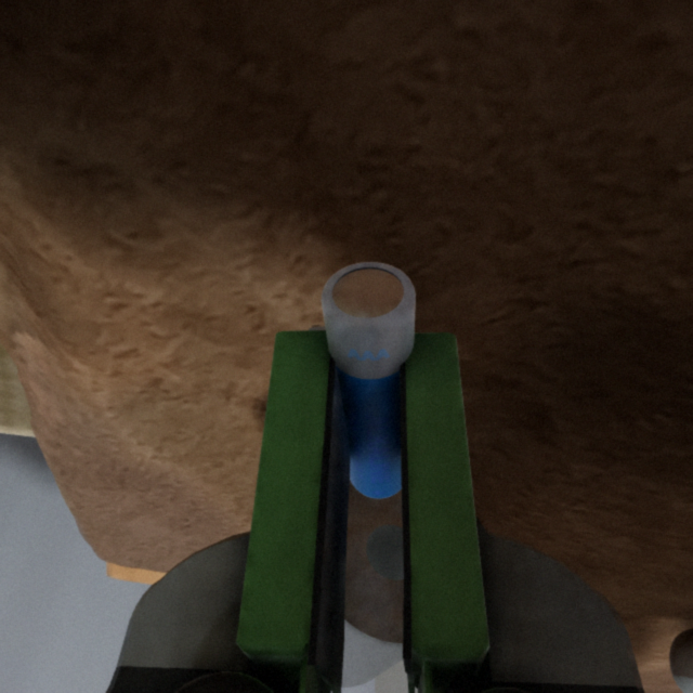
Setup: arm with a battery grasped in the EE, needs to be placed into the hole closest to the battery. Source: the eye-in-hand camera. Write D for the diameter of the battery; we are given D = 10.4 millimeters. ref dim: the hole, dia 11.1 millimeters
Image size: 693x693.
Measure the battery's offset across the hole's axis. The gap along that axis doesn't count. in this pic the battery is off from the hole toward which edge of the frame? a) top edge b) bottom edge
a
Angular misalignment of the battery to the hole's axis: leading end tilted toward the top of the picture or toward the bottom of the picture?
Up
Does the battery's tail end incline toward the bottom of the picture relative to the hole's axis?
Yes
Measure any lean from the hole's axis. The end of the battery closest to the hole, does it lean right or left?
It leans right.
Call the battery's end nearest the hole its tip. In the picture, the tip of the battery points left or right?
right
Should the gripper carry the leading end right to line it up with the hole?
Yes
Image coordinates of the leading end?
[378, 474]
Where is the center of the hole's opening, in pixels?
[392, 551]
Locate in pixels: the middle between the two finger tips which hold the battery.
[374, 377]
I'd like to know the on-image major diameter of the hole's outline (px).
58
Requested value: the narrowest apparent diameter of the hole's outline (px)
50
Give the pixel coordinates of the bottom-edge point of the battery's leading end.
[380, 502]
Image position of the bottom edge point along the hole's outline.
[394, 580]
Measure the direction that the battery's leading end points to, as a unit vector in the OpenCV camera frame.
[0.07, 0.63, 0.77]
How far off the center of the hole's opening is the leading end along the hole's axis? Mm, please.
22.7 mm
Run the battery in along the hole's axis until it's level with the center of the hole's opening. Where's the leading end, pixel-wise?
[347, 525]
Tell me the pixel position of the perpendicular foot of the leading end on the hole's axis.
[432, 503]
